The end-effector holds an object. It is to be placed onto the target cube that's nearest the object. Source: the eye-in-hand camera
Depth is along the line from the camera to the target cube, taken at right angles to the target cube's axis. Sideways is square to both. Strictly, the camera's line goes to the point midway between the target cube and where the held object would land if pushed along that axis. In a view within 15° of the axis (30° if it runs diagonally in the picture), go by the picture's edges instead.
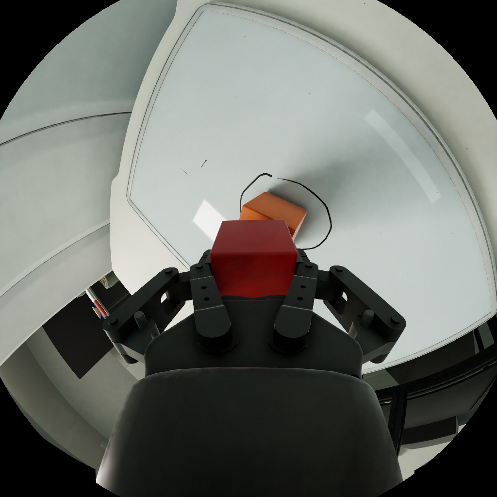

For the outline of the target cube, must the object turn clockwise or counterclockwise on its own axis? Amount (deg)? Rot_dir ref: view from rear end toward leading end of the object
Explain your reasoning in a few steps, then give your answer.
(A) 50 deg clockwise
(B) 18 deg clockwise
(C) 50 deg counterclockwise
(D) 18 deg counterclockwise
Across its leading end, its midline runs from (224, 247) to (283, 246)
Matched to the target cube, that would run from (225, 239) to (281, 254)
So it's rolled about 18° counterclockwise
Answer: B
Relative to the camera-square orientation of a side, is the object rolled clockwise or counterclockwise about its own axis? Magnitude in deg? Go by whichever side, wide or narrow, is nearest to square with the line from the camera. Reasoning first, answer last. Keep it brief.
Across its leading end, its midline runs from (224, 247) to (283, 246)
Square to the camera, that would run from (224, 246) to (283, 247)
So it's rolled about 1° counterclockwise
Answer: counterclockwise, 1 deg
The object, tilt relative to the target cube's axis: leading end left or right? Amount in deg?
left, 20 deg
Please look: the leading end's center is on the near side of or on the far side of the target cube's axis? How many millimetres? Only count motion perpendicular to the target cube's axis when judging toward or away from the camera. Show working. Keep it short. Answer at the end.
Leading end at (254, 246), target cube at (259, 240)
Gap along the axis ≈ 12.8 mm
Pushed straight on, it lands at (260, 240)
Its miss has a component of 0.4 px to the near side
Scale that way ≈ 0.89 px/mm
Offset = 0.4 / 0.89 = 0.4 mm
Answer: near side, 0.4 mm
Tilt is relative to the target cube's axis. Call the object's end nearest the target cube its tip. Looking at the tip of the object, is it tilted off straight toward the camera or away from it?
Away
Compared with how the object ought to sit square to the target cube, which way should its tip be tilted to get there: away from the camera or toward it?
Toward it
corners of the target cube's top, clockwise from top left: (242, 204), (295, 230), (275, 272), (231, 248)
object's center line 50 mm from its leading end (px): (253, 287)
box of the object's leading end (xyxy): [221, 219, 285, 270]
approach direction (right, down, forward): [0.46, -0.47, 0.75]
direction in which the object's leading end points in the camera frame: [0.03, -0.51, 0.86]
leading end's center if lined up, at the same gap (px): (253, 247)
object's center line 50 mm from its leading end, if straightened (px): (220, 282)
